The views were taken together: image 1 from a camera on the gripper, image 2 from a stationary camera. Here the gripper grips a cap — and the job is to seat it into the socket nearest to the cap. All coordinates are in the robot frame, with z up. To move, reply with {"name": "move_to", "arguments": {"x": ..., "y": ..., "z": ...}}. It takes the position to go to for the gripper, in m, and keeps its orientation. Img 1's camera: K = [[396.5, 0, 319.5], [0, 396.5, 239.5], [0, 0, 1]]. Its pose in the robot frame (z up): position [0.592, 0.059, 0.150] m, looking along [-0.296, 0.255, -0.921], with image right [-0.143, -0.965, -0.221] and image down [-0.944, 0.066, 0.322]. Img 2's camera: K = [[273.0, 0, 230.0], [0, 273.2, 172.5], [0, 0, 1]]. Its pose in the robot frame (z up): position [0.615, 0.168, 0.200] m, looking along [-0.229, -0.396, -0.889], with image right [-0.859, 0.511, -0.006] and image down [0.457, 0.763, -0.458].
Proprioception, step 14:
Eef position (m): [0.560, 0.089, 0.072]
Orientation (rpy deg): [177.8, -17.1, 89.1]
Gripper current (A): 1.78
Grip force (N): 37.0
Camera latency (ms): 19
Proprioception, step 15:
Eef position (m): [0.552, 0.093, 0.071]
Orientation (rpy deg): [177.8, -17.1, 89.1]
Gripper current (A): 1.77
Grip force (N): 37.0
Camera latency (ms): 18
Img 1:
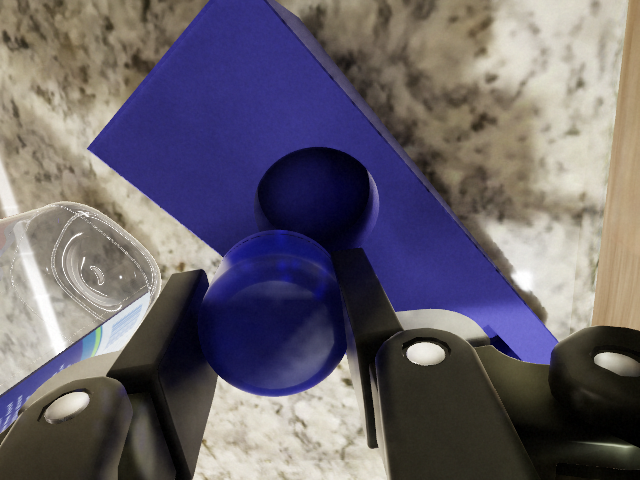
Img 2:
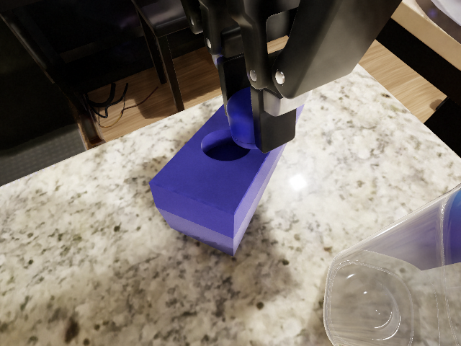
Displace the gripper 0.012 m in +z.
{"name": "move_to", "arguments": {"x": 0.552, "y": 0.093, "z": 0.083}}
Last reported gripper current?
1.77 A
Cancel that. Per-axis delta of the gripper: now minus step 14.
[-0.008, 0.004, -0.001]
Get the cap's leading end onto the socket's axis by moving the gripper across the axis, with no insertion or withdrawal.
{"name": "move_to", "arguments": {"x": 0.566, "y": 0.081, "z": 0.070}}
